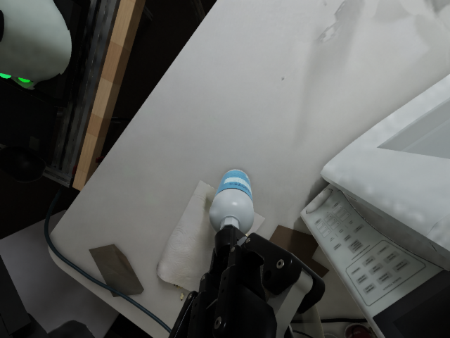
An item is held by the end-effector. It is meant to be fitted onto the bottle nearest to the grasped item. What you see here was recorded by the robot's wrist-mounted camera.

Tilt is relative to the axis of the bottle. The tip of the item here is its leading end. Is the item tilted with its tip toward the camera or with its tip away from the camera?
It's tilted 7° with its tip toward the camera.
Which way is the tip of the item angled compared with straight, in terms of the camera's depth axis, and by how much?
Toward the camera, 7°
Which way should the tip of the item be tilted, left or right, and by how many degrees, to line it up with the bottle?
Right, 14 degrees
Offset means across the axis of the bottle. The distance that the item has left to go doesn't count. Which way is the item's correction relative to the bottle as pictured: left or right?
Right
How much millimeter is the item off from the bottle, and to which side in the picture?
2.8 mm to the left
